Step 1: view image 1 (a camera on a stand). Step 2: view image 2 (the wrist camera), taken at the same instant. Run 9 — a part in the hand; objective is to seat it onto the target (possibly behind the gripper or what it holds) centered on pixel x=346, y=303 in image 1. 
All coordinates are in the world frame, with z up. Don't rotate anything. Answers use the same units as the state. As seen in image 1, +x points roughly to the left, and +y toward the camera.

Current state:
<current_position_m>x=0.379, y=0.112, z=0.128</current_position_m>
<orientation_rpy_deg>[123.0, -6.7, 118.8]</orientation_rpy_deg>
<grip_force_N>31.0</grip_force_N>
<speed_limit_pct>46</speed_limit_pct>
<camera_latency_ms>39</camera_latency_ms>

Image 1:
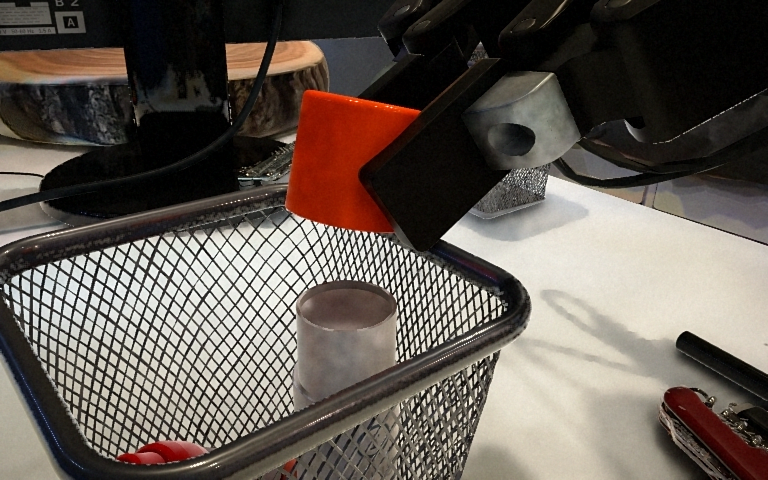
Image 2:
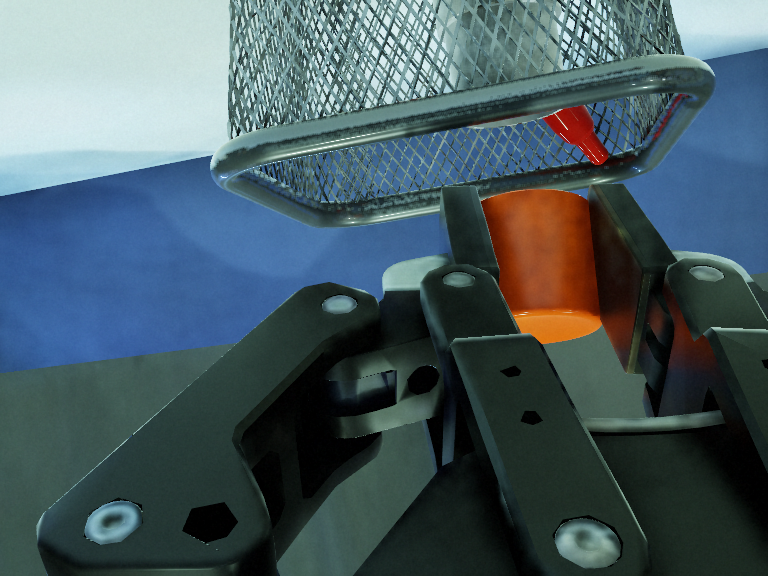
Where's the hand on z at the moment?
0.128 m
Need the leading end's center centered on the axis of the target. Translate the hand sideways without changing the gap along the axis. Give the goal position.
x=0.379, y=0.113, z=0.128
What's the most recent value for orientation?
[123.0, -6.7, 118.8]
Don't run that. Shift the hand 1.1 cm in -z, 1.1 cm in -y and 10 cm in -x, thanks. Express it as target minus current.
x=-0.100, y=-0.011, z=-0.011
